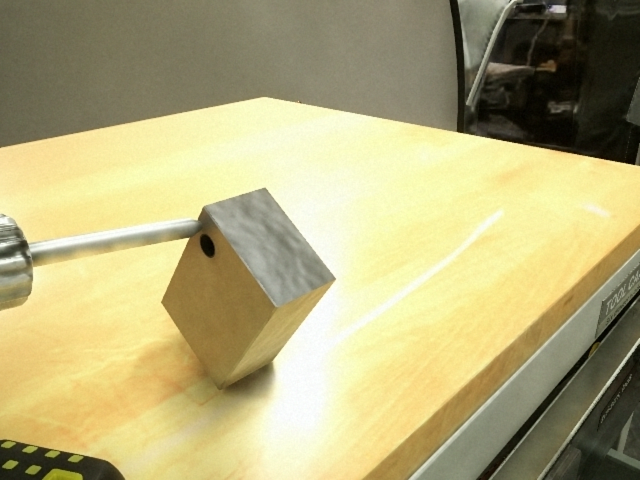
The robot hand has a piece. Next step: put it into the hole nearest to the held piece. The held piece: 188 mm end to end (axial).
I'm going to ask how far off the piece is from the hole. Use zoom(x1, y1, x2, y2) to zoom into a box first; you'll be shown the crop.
zoom(120, 180, 250, 310)
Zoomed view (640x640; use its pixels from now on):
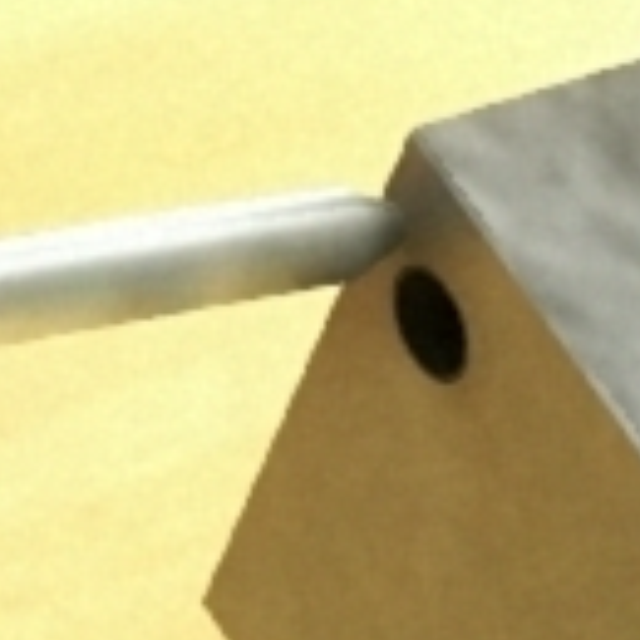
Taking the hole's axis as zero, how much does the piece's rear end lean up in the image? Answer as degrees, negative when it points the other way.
+8
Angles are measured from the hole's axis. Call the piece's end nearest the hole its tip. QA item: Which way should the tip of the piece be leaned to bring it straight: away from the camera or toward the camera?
The tip should be leaned 4° toward the camera.
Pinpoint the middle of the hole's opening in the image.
[430, 324]
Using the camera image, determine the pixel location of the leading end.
[392, 225]
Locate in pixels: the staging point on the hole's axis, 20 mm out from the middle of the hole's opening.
[162, 420]
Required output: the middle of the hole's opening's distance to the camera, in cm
20.2 cm
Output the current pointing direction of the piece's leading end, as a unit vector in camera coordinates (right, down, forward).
[0.68, -0.14, 0.72]
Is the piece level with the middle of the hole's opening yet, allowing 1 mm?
yes
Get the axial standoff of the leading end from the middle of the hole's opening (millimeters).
0
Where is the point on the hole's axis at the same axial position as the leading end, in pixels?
[425, 325]
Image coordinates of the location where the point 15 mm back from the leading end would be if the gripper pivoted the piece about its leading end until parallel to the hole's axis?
[192, 291]
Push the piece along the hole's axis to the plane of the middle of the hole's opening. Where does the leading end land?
[396, 224]
